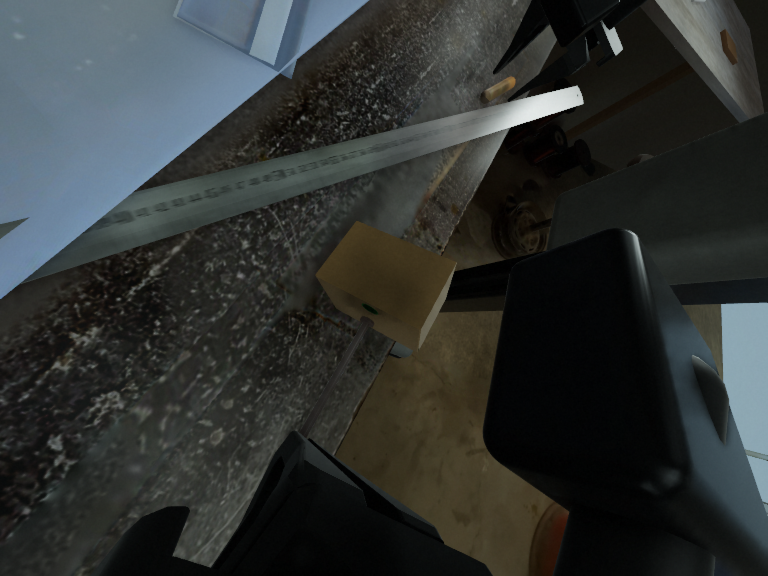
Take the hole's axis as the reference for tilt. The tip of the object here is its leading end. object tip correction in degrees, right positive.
2.3

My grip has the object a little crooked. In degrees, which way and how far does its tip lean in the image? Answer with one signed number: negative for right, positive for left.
2.3°

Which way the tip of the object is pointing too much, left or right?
It points too much to the left.

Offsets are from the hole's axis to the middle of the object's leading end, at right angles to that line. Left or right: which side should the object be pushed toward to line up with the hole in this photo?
left

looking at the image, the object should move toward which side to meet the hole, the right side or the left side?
the left side

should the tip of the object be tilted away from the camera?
no

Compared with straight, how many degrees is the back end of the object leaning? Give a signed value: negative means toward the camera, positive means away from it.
-8.6°
